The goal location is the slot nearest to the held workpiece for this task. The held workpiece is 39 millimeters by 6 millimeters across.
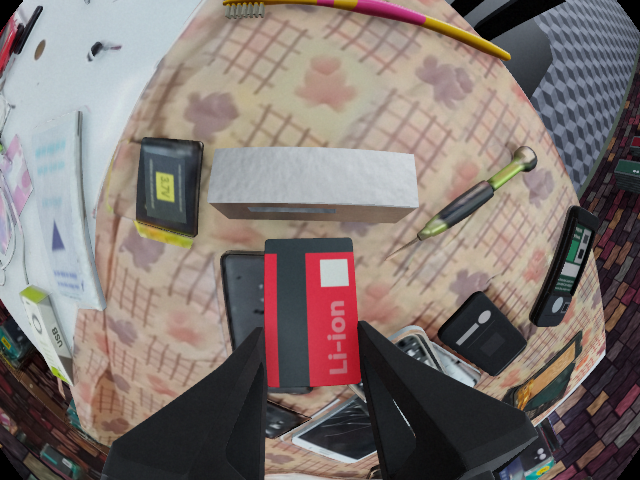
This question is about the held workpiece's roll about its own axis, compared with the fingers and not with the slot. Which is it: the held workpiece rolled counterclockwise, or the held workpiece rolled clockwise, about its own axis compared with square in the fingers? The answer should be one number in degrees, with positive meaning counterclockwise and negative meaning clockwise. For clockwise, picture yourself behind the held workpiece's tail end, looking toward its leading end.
-1

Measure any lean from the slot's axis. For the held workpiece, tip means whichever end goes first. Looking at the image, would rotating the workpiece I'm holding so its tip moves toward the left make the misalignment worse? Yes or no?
Yes

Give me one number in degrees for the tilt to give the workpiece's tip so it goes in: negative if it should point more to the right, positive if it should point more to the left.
-3°

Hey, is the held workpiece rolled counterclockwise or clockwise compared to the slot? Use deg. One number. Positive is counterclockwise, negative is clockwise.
-1

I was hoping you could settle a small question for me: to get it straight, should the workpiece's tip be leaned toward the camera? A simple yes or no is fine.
Yes

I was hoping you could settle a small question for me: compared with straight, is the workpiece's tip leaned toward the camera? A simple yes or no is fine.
No

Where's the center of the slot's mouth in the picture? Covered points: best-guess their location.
[291, 210]

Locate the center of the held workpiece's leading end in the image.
[308, 240]

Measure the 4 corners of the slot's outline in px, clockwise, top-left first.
[246, 207], [336, 208], [335, 213], [250, 211]

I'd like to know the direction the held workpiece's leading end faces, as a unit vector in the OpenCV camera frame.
[-0.04, -0.95, 0.32]

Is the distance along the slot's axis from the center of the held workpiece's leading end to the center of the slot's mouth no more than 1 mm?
no

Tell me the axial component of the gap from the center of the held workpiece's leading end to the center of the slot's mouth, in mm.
13.8

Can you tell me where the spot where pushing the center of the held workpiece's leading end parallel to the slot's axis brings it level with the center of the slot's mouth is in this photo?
[309, 210]

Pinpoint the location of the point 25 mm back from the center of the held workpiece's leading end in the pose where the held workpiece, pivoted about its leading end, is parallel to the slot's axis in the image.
[307, 295]

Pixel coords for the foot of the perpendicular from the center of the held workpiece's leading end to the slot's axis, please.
[290, 239]
